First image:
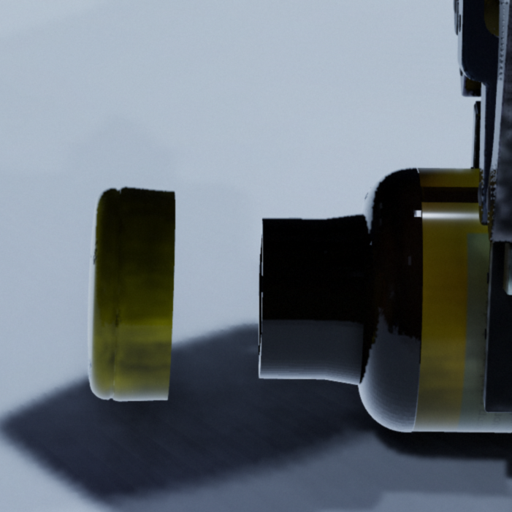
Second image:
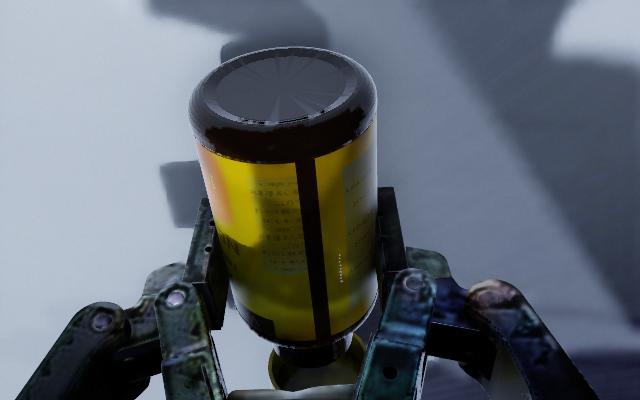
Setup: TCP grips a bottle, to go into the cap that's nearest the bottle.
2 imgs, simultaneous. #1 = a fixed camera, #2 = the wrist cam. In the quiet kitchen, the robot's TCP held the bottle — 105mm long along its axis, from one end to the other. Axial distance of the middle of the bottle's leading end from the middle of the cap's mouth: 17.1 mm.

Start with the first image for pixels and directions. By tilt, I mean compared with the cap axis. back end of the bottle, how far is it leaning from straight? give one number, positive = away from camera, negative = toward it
-2°
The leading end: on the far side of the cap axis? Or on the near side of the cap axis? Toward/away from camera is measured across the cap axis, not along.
Far side
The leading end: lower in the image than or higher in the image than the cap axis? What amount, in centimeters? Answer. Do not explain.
Higher, 0.01 cm
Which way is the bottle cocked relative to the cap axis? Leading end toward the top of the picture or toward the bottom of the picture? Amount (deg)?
Down, 1°
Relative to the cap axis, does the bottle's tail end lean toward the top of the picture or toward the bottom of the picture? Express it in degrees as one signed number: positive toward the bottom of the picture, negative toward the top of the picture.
-1
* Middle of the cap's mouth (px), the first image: x=170, y=295
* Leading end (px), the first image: x=260, y=297
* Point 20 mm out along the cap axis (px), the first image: x=276, y=298
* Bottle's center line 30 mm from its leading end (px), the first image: x=419, y=299
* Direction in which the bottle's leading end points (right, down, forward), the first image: [-1.00, -0.02, 0.04]
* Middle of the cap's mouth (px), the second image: x=318, y=361
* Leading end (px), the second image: x=311, y=333
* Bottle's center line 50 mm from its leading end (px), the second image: x=299, y=236
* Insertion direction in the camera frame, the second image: [0.09, 0.78, 0.61]
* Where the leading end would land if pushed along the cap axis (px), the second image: x=316, y=361
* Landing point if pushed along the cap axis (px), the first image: x=170, y=294
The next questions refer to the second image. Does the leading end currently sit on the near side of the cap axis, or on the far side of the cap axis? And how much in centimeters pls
Far side, 0.04 cm
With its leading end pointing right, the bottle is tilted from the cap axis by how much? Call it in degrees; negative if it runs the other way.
-1
